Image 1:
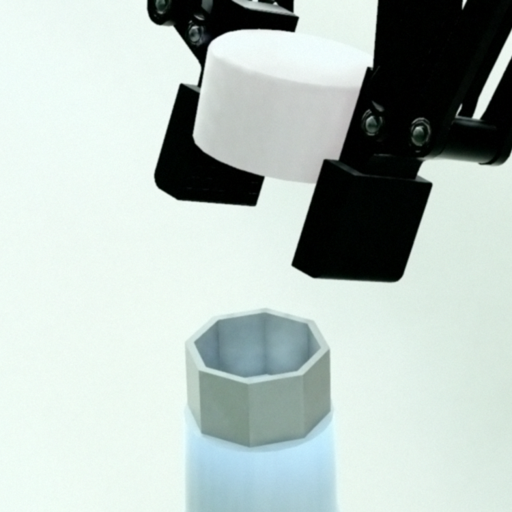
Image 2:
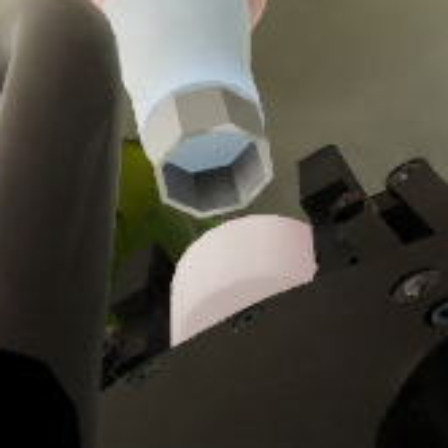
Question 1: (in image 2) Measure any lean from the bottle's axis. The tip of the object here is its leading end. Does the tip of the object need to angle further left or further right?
Further left
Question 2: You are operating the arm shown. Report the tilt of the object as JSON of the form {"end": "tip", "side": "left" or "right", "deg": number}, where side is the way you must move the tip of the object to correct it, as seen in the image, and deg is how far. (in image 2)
{"end": "tip", "side": "left", "deg": 4.9}
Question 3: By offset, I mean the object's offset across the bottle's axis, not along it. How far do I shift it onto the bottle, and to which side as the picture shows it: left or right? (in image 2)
2 mm to the left
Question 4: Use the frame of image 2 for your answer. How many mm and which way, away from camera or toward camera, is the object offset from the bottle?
5 mm toward the camera.
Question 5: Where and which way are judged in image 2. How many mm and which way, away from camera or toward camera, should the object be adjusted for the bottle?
5 mm away from the camera.
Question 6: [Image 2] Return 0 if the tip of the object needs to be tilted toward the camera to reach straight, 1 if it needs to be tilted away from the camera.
0
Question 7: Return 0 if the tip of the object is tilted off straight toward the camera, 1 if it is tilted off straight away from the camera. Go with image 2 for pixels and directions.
1
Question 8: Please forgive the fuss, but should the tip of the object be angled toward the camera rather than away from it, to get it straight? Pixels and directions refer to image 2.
Yes
